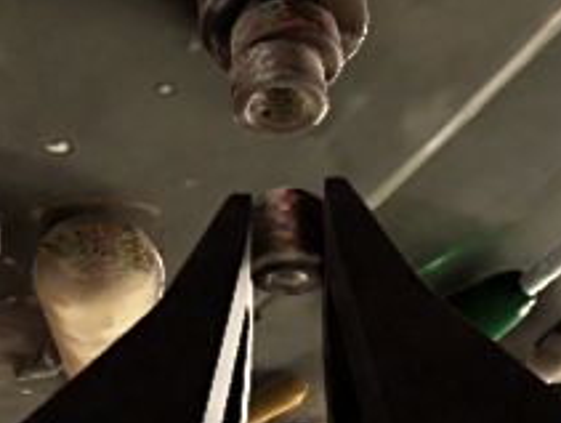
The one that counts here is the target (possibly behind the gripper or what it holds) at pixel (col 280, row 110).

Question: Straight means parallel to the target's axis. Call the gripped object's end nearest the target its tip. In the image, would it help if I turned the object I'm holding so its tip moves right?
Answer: No

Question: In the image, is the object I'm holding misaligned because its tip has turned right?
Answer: Yes

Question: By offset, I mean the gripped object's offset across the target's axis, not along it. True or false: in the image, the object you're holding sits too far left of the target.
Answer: True

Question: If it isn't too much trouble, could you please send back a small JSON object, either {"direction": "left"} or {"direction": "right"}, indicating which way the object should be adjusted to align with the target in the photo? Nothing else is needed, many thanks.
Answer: {"direction": "right"}

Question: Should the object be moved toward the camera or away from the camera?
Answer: away from the camera
